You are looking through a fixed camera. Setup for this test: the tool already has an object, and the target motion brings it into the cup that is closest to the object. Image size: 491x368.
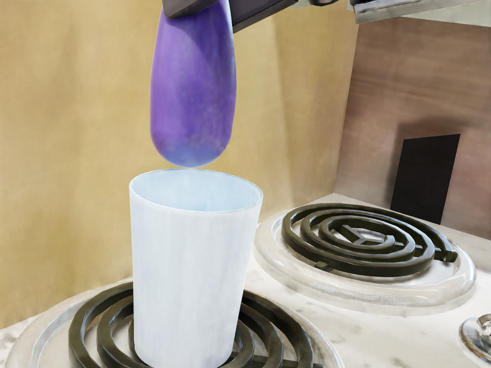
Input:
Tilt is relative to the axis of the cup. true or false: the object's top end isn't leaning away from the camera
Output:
false
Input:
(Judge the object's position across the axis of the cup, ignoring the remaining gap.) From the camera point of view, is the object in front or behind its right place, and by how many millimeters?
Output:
Behind, 7.9 mm
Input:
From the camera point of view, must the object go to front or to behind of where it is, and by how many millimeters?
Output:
To front, 7.9 mm
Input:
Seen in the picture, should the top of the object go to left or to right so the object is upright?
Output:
right
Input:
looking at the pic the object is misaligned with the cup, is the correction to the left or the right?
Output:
to the right
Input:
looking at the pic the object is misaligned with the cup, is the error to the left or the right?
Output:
to the left
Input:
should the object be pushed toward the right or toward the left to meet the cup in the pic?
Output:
toward the right
